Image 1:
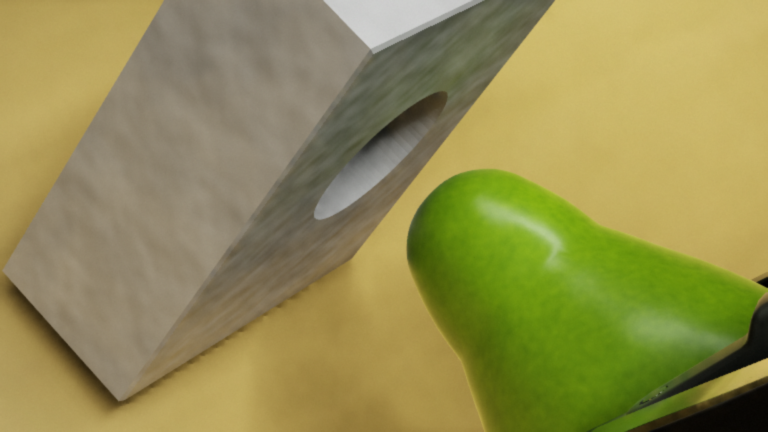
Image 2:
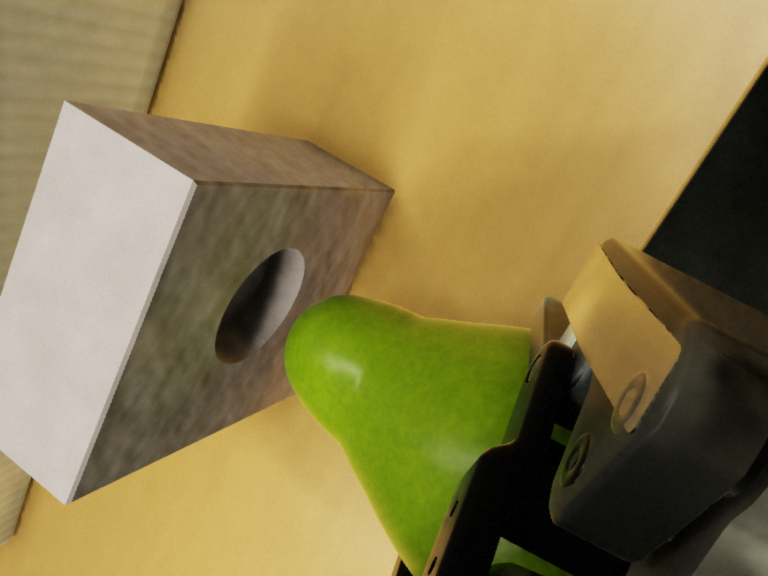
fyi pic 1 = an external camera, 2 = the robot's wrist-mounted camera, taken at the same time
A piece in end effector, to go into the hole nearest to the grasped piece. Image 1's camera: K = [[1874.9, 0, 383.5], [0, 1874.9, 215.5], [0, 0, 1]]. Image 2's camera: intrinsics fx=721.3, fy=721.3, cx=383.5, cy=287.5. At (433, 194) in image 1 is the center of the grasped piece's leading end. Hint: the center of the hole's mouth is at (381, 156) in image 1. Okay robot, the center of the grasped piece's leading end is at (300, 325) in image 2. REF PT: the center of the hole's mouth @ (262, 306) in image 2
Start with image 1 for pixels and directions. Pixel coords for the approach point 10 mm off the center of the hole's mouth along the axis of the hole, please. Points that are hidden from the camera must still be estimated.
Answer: (416, 192)

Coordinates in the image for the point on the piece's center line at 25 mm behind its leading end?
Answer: (523, 285)

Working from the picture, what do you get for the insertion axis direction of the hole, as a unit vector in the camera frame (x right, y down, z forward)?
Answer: [-0.68, -0.71, 0.18]

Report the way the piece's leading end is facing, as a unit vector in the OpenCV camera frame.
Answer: [-0.69, -0.70, 0.19]

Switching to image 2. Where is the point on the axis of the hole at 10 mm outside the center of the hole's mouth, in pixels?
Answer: (291, 326)

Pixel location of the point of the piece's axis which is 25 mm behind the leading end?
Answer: (378, 377)

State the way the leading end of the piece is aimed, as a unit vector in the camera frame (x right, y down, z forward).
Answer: [-0.81, -0.51, 0.30]

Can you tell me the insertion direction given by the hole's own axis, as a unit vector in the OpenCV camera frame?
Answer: [-0.82, -0.50, 0.29]

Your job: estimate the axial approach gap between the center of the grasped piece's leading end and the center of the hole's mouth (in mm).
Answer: 13

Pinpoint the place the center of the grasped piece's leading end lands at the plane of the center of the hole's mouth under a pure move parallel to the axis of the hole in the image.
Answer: (263, 300)

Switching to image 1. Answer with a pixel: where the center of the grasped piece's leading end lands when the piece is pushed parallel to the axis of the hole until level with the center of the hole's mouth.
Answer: (390, 149)

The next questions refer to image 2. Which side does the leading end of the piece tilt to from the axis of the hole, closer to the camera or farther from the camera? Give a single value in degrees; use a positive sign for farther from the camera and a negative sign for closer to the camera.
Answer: 1

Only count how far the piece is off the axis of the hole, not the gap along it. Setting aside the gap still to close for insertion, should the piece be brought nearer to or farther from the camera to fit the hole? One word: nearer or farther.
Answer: farther

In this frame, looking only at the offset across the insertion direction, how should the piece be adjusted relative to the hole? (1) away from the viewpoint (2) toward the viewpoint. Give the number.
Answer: 1

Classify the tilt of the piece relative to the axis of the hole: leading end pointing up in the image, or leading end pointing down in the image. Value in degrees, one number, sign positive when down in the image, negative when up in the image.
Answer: 0
